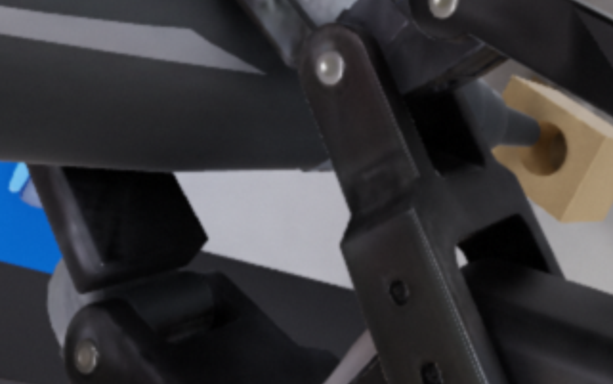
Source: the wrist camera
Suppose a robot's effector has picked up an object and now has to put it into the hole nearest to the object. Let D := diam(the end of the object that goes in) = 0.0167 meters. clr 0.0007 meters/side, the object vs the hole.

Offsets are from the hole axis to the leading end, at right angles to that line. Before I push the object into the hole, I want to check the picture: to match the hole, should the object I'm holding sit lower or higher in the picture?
lower
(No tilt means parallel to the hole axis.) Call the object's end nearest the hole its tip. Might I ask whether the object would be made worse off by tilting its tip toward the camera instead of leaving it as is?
Yes
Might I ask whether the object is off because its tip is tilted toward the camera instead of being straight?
Yes
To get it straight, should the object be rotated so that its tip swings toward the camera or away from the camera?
Away from the camera
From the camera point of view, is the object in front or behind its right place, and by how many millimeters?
Behind, 2 mm
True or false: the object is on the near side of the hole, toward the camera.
False
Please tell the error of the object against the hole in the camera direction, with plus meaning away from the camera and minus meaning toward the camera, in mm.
+2 mm
